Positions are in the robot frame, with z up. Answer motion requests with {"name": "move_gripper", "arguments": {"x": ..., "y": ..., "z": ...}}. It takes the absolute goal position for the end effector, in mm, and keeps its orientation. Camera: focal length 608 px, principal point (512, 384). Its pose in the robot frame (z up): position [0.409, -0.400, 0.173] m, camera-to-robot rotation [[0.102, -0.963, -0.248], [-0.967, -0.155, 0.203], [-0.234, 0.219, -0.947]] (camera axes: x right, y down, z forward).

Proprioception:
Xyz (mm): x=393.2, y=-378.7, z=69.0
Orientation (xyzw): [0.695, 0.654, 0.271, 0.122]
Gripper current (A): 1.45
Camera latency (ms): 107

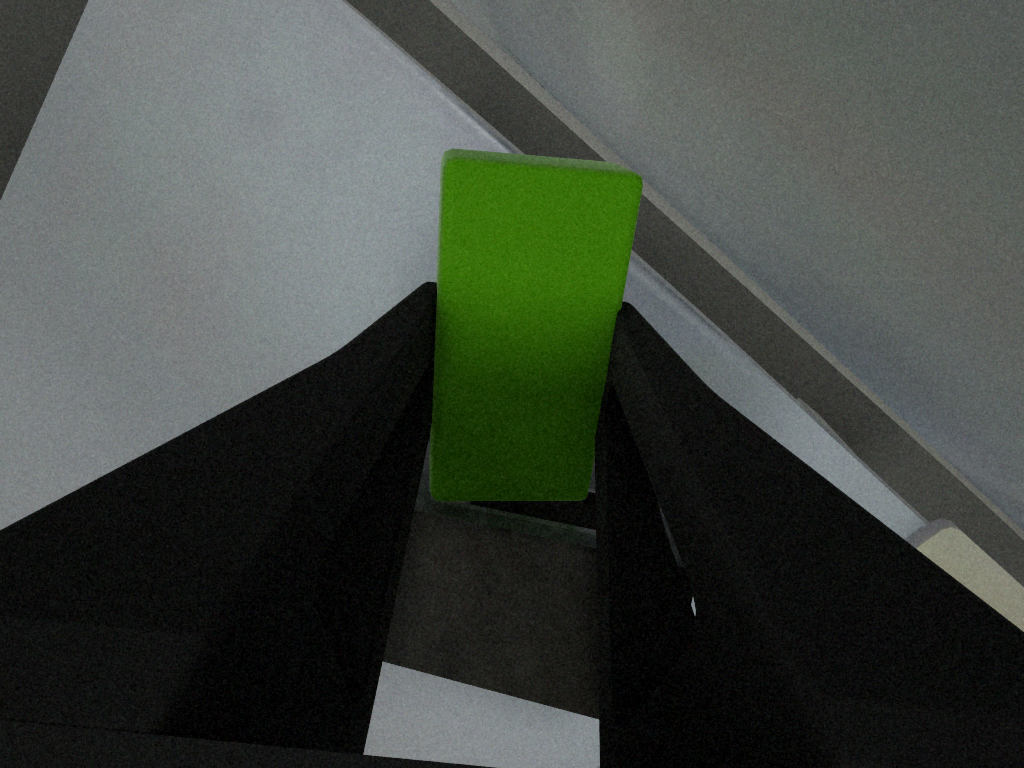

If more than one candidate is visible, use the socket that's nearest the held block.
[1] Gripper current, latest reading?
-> 1.45 A
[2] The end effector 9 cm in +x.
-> {"name": "move_gripper", "arguments": {"x": 483.2, "y": -378.7, "z": 69.0}}
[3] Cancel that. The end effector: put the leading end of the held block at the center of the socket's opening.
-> {"name": "move_gripper", "arguments": {"x": 390.4, "y": -384.4, "z": 68.0}}
